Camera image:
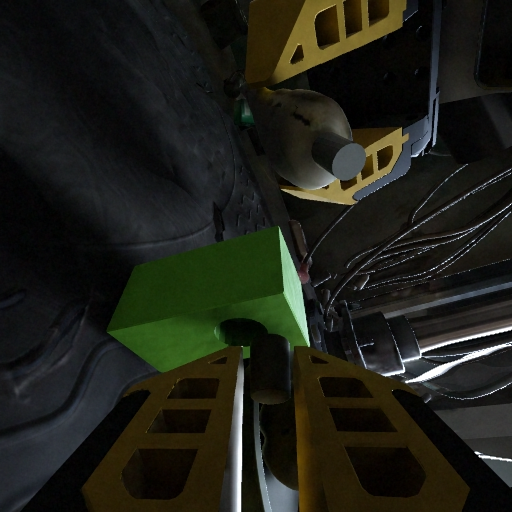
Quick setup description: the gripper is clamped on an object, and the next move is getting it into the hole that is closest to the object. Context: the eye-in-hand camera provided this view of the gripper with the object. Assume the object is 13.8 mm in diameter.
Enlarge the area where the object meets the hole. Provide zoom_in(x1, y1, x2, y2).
zoom_in(170, 230, 380, 440)
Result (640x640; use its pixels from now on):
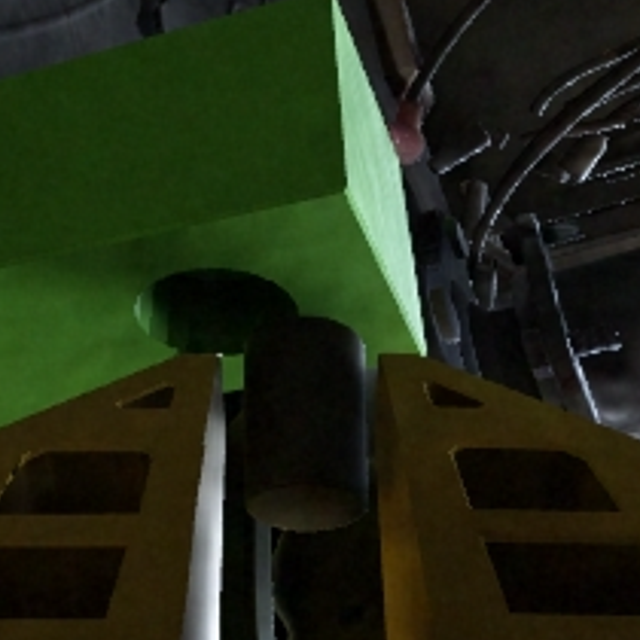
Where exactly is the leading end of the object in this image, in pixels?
(303, 346)
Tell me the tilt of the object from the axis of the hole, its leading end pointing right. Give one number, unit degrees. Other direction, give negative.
+1
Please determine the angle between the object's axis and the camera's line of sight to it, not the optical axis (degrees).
60 degrees
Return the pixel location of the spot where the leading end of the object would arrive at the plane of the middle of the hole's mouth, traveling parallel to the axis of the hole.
(302, 322)
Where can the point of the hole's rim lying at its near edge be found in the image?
(214, 267)
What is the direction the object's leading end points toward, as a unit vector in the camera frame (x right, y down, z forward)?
[0.02, -0.68, 0.74]
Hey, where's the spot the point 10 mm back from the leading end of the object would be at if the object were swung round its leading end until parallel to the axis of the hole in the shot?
(306, 431)
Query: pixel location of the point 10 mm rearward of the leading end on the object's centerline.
(304, 430)
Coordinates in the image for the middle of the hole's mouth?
(216, 315)
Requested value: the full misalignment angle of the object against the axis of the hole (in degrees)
1 degree
